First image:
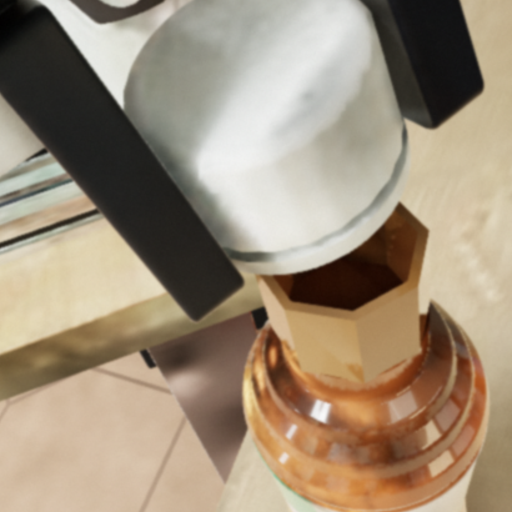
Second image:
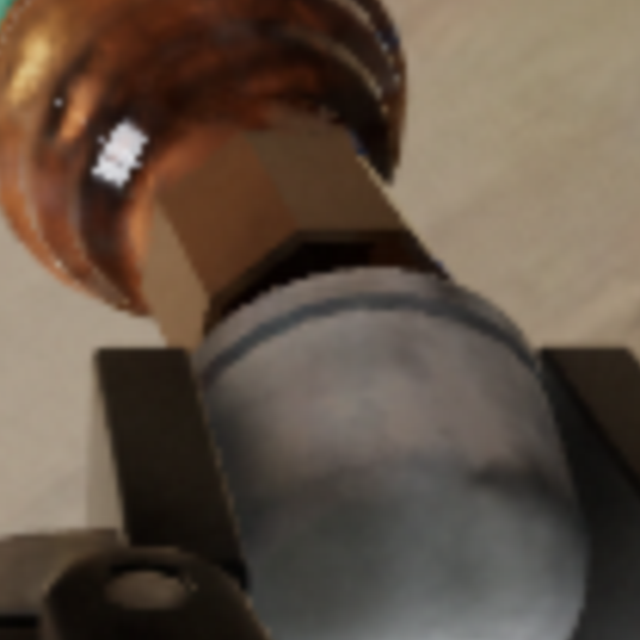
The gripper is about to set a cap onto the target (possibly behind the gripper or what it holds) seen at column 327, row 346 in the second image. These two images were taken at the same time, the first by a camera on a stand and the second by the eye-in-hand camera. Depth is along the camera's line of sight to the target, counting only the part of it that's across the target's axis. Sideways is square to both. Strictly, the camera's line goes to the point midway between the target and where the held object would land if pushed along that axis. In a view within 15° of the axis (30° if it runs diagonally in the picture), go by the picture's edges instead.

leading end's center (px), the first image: x=287, y=170
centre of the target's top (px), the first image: x=338, y=247
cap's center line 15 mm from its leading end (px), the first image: x=250, y=91
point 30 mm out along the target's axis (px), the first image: x=310, y=74
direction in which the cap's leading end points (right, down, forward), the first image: [0.39, 0.52, 0.77]
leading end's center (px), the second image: x=352, y=425
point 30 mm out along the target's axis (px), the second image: x=460, y=573
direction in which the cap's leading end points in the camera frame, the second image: [-0.01, -0.59, 0.81]
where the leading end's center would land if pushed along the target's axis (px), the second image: x=291, y=317
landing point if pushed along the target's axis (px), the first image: x=304, y=247
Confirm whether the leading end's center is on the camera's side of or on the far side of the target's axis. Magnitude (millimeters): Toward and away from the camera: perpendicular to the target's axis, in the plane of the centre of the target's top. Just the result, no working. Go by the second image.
5 mm to the camera's side
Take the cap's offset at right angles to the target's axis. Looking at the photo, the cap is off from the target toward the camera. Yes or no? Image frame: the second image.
Yes
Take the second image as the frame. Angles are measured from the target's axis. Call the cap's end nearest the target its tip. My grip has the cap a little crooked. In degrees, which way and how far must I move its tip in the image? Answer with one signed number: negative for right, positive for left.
10°
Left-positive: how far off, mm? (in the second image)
1 mm
